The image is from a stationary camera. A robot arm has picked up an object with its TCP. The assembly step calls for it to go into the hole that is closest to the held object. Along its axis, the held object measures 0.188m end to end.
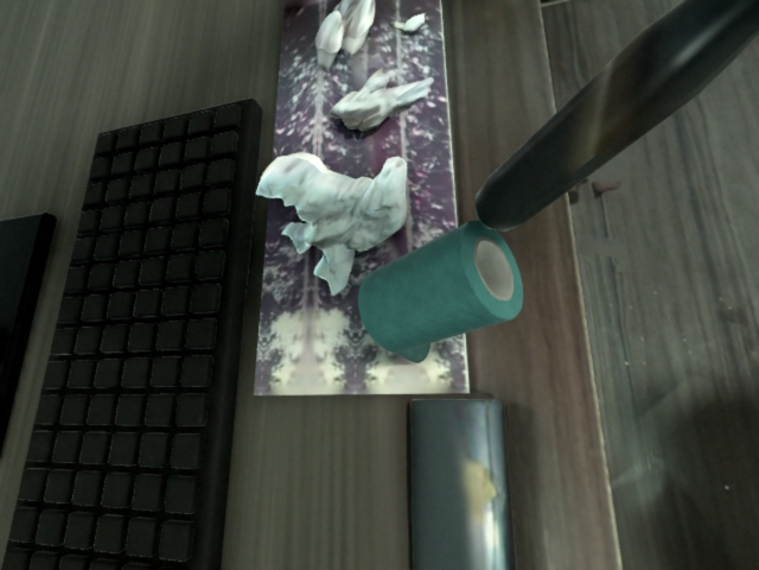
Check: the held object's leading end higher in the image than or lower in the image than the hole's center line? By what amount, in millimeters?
higher, 17.0 mm
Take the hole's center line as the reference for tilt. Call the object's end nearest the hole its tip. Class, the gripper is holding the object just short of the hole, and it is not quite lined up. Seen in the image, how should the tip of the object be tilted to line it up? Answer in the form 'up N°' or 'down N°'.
up 10.7°
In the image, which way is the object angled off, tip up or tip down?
Tip down
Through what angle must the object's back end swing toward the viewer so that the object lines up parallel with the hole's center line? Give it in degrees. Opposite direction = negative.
-11.0
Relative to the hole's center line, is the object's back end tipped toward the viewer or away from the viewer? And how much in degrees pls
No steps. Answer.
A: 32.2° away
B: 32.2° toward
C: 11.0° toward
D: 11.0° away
C
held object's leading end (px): [484, 218]
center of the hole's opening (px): [494, 268]
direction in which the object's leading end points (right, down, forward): [-0.46, 0.43, 0.78]
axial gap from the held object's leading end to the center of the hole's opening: 2.6 mm
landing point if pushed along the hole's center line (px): [478, 221]
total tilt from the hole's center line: 15.3°
